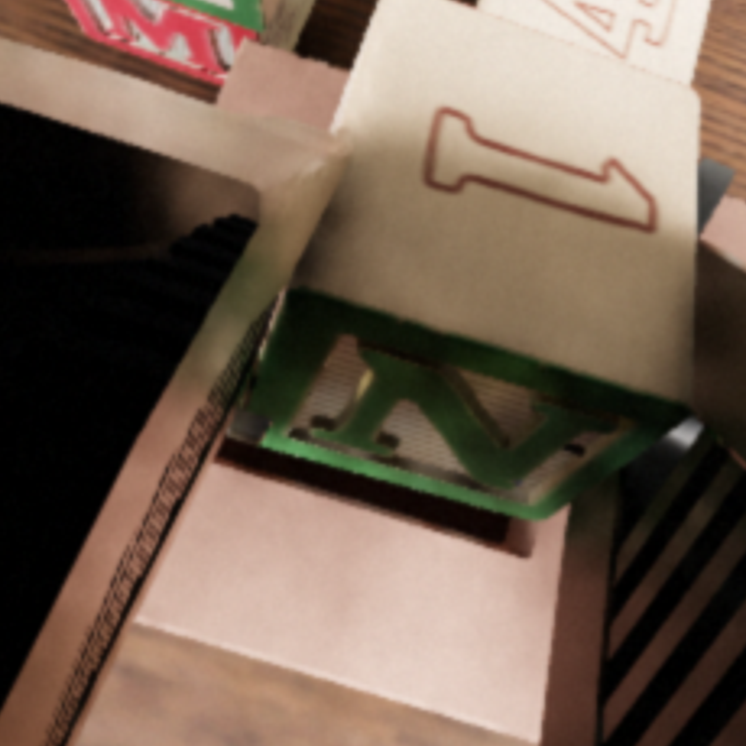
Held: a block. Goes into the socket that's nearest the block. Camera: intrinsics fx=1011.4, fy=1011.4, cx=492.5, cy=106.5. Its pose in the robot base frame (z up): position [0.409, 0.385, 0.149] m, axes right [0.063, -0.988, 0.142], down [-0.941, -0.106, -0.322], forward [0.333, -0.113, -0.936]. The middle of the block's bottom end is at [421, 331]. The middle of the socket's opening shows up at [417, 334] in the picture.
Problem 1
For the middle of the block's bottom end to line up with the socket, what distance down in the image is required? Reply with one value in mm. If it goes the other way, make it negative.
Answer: -0.6
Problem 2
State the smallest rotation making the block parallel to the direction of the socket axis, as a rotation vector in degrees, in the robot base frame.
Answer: [-11, -18, 0]
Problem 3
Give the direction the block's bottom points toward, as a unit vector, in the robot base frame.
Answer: [-0.31, 0.18, -0.93]
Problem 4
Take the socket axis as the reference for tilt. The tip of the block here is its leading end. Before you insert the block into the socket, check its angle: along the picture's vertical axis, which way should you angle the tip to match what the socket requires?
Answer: Up
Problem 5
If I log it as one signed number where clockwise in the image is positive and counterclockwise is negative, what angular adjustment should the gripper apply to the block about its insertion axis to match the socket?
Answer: 3°
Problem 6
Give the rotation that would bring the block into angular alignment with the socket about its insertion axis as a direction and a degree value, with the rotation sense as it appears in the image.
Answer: clockwise 3 deg
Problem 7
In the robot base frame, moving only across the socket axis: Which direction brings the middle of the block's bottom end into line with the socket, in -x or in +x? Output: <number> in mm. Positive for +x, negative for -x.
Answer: +0.6
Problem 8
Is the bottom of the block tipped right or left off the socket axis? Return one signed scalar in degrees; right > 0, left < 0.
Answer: -12
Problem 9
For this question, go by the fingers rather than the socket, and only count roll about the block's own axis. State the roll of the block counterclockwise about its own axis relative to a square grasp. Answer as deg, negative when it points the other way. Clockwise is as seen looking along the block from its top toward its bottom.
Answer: +3
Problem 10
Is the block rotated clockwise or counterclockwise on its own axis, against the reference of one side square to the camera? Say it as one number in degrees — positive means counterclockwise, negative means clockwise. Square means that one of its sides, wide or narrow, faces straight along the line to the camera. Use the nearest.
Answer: +20
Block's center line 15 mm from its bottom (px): [470, 261]
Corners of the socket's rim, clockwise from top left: [315, 129], [614, 227], [530, 561], [192, 456]
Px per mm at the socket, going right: 9.5
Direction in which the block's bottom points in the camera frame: [-0.33, 0.57, 0.75]
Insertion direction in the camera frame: [-0.14, 0.32, 0.94]
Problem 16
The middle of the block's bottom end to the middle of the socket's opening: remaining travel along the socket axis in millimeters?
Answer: Hard to tell from nearly end-on: about 0 to 12 mm. A side view would settle it.
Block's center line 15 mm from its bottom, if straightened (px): [435, 310]
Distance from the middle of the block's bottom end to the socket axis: 0.6 mm
